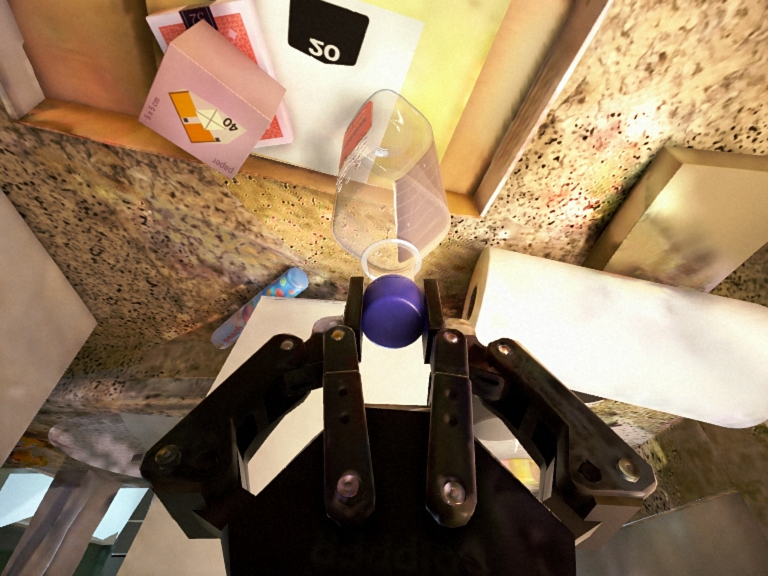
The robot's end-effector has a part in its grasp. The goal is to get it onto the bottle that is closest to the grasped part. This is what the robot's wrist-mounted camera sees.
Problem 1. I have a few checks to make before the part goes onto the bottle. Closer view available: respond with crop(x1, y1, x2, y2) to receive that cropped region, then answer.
crop(340, 210, 460, 330)
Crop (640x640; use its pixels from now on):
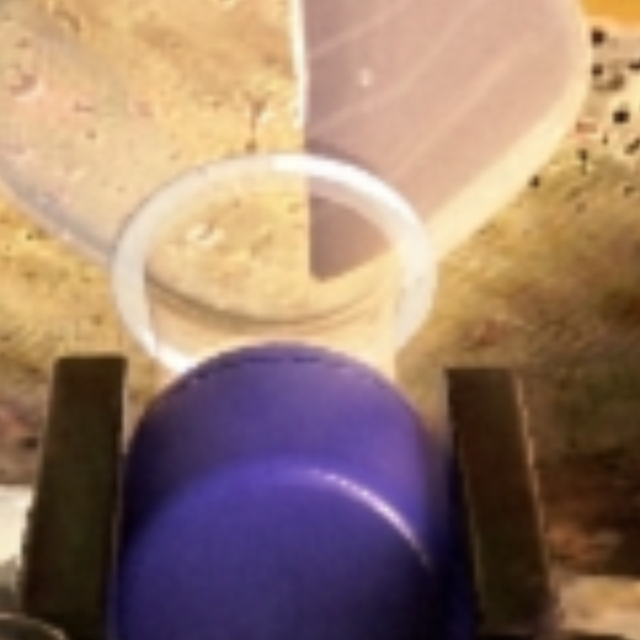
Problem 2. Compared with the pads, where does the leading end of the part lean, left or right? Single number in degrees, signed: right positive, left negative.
0
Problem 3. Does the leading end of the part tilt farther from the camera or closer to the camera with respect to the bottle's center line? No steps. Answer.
farther
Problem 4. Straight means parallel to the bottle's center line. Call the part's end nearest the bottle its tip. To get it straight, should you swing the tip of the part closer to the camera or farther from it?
closer
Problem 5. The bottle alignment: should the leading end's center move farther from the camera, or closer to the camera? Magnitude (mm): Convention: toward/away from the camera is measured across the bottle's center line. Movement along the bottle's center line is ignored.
0.8 mm farther
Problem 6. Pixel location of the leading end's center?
x=281, y=477
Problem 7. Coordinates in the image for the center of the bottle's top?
x=276, y=416
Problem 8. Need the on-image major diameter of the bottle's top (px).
241
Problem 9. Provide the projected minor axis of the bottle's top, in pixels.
158
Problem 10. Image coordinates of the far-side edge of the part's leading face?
x=284, y=608
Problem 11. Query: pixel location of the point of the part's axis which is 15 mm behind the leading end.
x=282, y=568
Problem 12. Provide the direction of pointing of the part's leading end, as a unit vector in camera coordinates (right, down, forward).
[0.01, -0.49, 0.87]
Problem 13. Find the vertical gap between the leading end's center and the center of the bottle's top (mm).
8.3
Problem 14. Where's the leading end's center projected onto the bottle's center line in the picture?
x=278, y=483
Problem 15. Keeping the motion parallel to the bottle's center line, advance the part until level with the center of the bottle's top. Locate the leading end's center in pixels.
x=279, y=410
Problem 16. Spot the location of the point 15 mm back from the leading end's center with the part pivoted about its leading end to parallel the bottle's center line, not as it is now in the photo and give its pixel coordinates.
x=284, y=610
